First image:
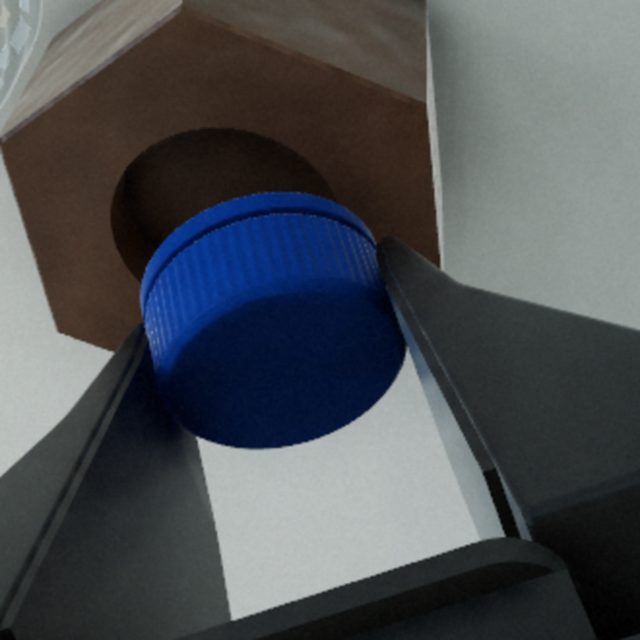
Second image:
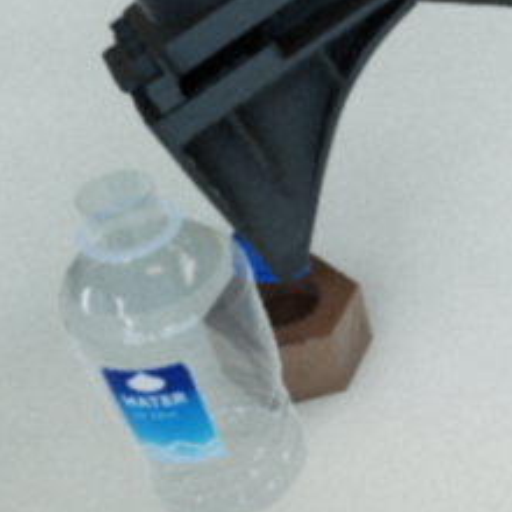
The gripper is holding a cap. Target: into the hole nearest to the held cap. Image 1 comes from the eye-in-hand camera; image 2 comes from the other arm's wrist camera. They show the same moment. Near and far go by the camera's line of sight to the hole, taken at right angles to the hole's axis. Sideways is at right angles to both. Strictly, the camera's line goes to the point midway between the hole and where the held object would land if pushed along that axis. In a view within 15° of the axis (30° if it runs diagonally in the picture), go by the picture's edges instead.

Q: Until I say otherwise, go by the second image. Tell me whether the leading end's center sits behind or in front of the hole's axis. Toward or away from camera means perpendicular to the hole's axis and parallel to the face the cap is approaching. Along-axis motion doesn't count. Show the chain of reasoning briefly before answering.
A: The second image: leading end at (272, 268), hole at (281, 301)
The first image: leading end at (260, 283), hole at (225, 230)
Let g be the gap along the axis, d the offset away from the second image's camera, and s the offset to the right in the second image
s ≈ 0.4 mm
In the second image it looks 13.7 mm out along the axis: 0.78 g + 0.63 d = 13.7
In the first image it looks 5.7 mm across the axis (right is positive): 0.91 d + 0.42 s = 5.7
Solving: g = 12.7 mm, d = 6.1 mm
Final answer: behind
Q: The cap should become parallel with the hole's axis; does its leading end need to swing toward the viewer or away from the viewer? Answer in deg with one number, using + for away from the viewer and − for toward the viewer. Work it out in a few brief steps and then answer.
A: Leading end at (272, 268)
10 mm back along its center line: (270, 245)
If it were straight, that would be at (265, 248)
The difference has a component of 3.8 px away from the viewer
At about 1.5 px/mm, that's 3.8 / 1.5 = 2.5 mm
Its back end leans asin(2.5 / 10) = 14° that way, so its leading end points toward the viewer
Final answer: 14
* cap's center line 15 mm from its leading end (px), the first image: (285, 373)
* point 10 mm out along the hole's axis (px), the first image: (215, 274)
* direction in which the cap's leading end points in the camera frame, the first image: [-0.19, -0.69, 0.70]
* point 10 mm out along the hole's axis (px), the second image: (275, 282)
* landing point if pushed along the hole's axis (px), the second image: (279, 292)
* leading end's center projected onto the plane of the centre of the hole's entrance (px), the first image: (270, 226)
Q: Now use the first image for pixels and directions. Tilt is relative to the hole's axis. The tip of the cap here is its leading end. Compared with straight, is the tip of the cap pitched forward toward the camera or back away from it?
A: The tip is pitched forward toward the camera.
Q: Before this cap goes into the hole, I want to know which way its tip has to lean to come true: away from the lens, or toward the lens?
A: Away from the lens
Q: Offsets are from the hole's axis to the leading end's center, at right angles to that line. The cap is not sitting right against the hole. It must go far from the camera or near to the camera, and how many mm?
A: Far from the camera, by 2.0 mm.
